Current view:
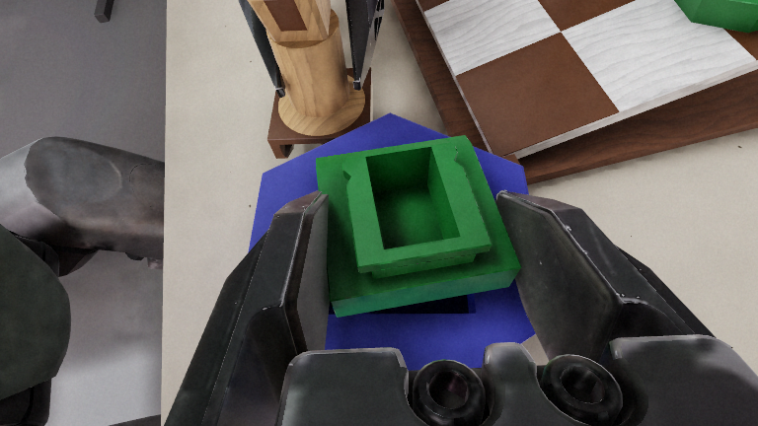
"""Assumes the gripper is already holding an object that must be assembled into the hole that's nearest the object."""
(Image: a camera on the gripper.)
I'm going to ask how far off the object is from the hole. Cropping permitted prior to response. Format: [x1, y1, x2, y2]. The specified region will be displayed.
[230, 56, 600, 426]
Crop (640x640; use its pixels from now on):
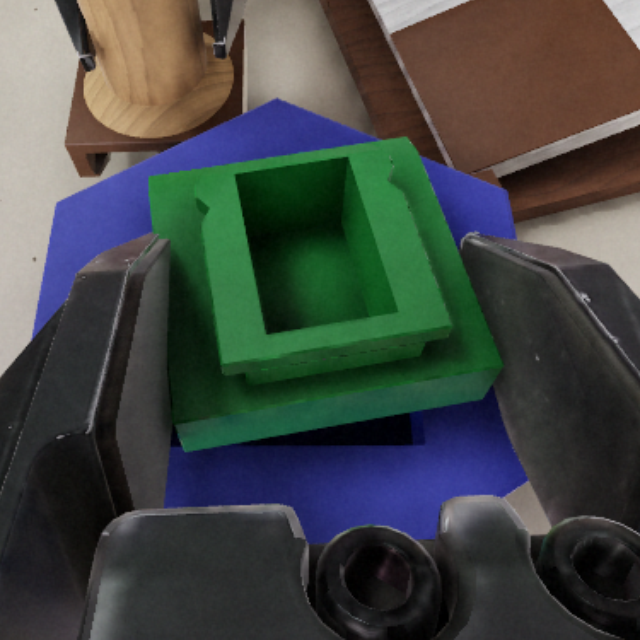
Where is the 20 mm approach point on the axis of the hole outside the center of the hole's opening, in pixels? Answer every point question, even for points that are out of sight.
(273, 257)
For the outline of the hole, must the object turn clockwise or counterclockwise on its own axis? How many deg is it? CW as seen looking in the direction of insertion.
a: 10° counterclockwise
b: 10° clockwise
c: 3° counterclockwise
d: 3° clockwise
b
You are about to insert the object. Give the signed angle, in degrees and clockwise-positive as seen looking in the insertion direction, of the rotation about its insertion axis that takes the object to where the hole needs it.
+10°
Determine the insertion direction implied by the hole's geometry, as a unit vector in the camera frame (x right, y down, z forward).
[0.06, 0.47, 0.88]
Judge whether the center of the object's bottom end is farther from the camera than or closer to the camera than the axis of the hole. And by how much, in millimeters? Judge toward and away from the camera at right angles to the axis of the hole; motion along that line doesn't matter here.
Closer, 0.1 mm
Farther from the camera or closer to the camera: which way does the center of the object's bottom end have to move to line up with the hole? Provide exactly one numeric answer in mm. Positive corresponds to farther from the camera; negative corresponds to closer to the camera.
0.1
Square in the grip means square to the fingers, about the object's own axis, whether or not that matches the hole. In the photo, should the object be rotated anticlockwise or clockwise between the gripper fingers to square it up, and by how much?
It should be rotated 8° clockwise between the fingers.
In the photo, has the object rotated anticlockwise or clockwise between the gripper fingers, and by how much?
It has rotated 8° anticlockwise between the fingers.
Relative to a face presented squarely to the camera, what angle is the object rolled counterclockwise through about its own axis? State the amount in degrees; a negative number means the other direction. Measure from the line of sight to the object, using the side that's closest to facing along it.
14
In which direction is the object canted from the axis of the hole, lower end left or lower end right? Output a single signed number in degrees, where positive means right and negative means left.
-1
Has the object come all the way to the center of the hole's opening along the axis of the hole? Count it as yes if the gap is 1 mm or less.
No
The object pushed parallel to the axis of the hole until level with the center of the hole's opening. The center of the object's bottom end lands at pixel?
(304, 313)
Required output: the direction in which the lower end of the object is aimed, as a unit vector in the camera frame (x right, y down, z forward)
[0.04, 0.54, 0.84]
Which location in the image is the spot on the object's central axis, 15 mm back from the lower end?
(306, 244)
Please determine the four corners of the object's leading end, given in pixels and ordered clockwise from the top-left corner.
(157, 211), (399, 173), (483, 399), (184, 453)
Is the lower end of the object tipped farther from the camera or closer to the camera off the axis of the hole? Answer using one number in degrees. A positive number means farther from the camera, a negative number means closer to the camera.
-4
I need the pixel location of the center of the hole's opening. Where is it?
(277, 313)
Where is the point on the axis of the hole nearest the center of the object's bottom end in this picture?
(276, 297)
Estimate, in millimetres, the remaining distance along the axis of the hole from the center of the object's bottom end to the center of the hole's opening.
6.5 mm
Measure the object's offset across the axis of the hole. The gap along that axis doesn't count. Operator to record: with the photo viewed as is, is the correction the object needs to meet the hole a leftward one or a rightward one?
Leftward
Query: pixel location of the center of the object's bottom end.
(304, 296)
